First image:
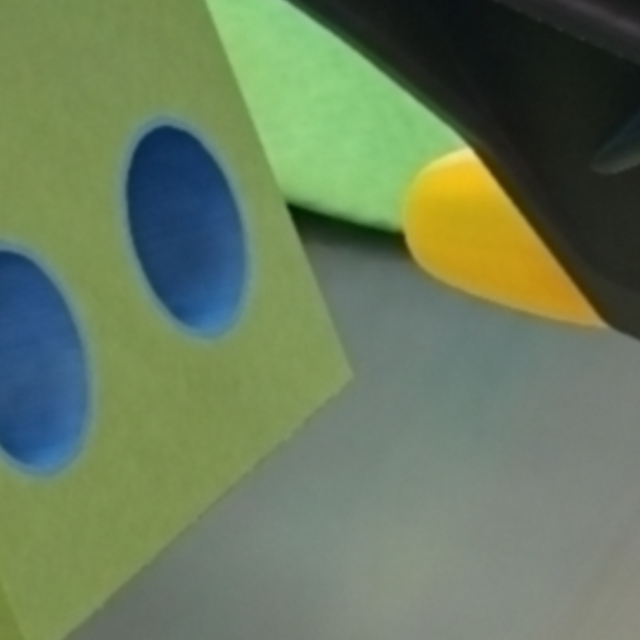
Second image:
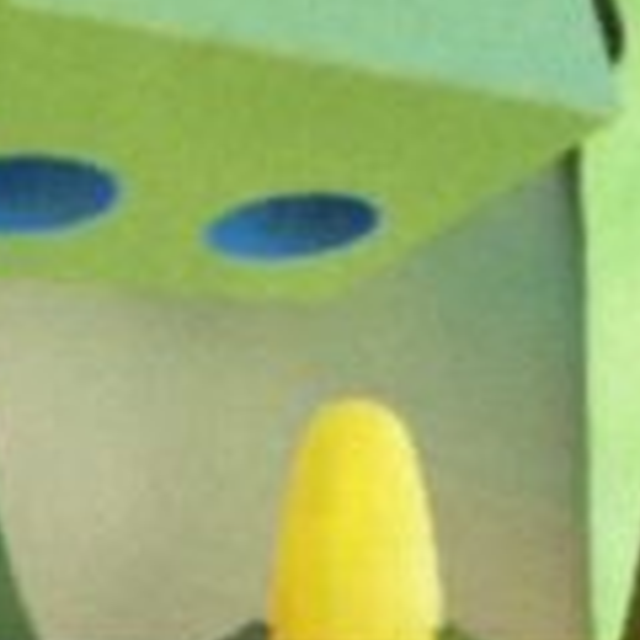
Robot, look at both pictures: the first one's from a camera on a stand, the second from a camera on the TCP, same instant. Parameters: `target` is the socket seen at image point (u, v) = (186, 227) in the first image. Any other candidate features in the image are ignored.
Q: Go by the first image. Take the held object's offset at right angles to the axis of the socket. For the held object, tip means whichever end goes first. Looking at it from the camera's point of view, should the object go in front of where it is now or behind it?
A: front
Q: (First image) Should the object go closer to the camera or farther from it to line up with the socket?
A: Closer
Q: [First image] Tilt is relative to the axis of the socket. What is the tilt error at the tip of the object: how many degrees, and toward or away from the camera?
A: 4° toward the camera
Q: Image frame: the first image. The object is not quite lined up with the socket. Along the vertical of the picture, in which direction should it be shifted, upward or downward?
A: Upward
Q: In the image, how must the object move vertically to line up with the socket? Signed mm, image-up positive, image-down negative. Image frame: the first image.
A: +4 mm
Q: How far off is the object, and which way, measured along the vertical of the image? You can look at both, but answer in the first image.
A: 4 mm toward the bottom
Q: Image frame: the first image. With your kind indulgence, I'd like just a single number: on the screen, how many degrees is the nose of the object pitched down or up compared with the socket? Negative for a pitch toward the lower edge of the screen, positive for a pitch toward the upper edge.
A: +16°
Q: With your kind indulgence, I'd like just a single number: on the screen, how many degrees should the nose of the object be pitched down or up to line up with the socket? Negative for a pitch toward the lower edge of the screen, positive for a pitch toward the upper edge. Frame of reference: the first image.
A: -16°
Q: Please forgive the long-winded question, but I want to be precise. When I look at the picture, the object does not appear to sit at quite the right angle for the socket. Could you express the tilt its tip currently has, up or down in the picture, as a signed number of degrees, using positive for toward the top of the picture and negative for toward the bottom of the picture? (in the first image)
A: +16°
